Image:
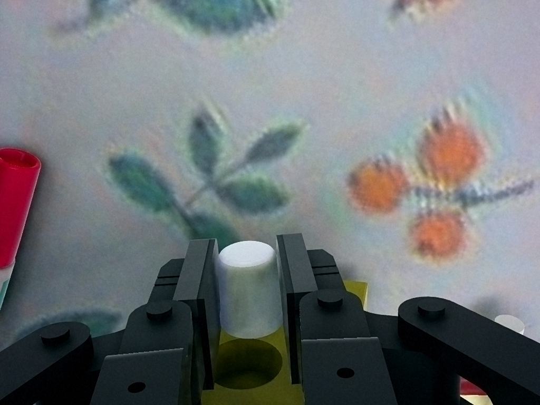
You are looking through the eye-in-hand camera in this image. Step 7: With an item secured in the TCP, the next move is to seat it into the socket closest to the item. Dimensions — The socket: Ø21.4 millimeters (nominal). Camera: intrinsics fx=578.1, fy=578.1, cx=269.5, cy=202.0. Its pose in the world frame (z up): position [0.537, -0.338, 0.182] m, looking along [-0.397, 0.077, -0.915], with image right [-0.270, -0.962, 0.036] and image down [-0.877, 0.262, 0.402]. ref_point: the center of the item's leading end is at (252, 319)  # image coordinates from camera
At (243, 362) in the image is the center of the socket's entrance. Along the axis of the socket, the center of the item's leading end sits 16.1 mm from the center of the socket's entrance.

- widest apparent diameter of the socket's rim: 78 px
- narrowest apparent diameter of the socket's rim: 51 px
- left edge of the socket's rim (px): (204, 364)
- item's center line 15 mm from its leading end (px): (247, 269)
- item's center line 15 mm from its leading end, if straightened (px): (249, 269)
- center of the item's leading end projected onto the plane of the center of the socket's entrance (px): (254, 369)
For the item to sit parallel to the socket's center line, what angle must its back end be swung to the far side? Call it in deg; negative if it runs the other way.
-1
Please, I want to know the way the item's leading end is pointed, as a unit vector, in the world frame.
[-0.98, 0.21, 0.01]
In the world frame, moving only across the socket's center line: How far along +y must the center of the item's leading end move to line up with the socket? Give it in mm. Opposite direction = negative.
2.9
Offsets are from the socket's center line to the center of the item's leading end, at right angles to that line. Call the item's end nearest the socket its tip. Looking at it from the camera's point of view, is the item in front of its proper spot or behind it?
front
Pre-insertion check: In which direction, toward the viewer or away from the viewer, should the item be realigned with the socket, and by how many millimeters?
Away from the viewer, 3.2 mm
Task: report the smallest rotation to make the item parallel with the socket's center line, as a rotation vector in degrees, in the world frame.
[0, -1, -2]
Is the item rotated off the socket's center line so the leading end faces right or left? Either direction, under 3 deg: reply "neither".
neither
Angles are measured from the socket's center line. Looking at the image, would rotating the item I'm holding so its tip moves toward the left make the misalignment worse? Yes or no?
No
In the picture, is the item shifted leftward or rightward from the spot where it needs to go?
It's shifted rightward.
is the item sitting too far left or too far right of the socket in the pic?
too far right
